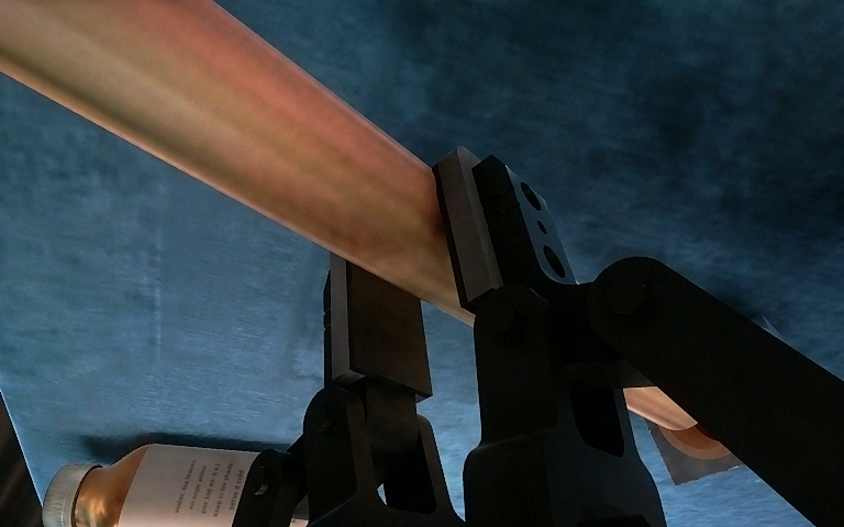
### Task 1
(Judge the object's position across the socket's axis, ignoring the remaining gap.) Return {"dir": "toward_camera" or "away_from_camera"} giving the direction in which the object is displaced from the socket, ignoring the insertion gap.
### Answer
{"dir": "away_from_camera"}
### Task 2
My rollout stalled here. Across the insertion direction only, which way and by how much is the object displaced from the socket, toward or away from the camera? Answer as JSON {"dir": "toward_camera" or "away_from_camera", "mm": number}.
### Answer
{"dir": "away_from_camera", "mm": 5.4}
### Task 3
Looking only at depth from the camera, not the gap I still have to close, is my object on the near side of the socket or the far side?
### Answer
It's on the far side.
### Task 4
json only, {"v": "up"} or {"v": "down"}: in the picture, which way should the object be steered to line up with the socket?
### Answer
{"v": "down"}
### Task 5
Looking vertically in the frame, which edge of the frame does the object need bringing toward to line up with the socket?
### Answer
The bottom edge
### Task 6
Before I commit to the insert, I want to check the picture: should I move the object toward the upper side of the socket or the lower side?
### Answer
Move it toward the lower side in the picture.
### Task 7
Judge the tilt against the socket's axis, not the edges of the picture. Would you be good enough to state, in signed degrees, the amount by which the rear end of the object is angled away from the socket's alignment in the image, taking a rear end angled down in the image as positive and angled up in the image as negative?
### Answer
-16°
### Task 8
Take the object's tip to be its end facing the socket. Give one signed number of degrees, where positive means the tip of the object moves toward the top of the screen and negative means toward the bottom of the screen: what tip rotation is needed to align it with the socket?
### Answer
16
